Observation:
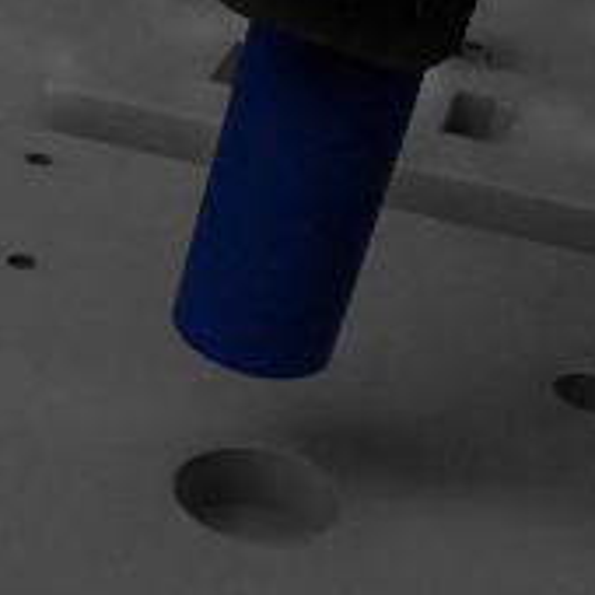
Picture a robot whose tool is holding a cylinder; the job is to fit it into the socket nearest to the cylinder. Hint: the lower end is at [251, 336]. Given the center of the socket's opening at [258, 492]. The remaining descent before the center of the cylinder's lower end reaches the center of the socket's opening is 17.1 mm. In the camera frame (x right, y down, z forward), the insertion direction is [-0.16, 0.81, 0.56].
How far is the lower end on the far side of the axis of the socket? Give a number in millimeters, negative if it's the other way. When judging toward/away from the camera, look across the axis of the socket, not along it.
+0.8
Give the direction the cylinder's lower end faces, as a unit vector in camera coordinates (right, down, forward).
[-0.28, 0.78, 0.56]
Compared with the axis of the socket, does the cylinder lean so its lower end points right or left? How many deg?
7° left
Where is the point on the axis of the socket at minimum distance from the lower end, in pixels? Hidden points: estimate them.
[283, 345]
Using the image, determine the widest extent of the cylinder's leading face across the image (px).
166
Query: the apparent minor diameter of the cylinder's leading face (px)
80
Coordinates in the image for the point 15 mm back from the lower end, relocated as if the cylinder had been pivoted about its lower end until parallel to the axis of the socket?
[273, 193]
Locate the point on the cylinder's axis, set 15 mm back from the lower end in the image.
[292, 199]
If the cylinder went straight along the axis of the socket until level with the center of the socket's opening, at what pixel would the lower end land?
[228, 483]
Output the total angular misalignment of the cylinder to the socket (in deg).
7
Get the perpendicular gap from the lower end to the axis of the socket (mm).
3.3
